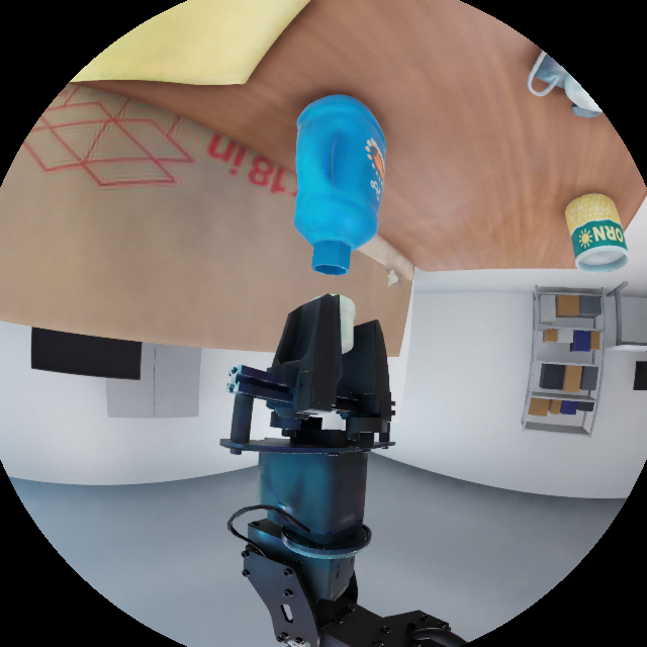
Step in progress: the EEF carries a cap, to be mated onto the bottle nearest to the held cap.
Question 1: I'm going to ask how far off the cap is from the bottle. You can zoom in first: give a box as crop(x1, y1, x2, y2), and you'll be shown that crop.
crop(280, 240, 390, 350)
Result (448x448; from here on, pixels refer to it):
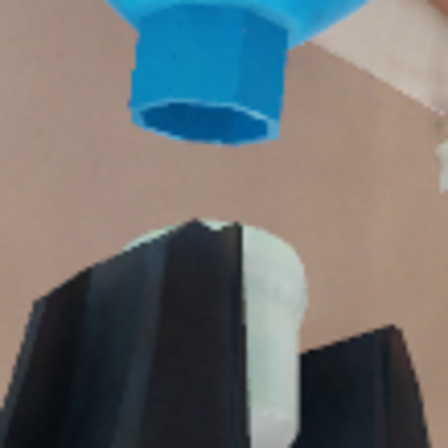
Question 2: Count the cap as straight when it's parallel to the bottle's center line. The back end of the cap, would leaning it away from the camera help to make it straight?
Yes
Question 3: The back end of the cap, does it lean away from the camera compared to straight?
No
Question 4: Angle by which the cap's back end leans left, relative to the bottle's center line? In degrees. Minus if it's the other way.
-7
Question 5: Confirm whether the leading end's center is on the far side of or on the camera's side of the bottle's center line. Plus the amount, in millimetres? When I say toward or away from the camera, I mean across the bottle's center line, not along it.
5.2 mm to the far side
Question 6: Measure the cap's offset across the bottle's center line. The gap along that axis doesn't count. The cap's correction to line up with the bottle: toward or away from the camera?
Toward
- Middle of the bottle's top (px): (205, 123)
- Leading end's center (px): (205, 275)
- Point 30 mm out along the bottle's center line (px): (179, 354)
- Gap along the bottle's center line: 19.0 mm
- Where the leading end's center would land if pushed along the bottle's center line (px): (220, 136)
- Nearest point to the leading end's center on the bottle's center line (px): (189, 268)
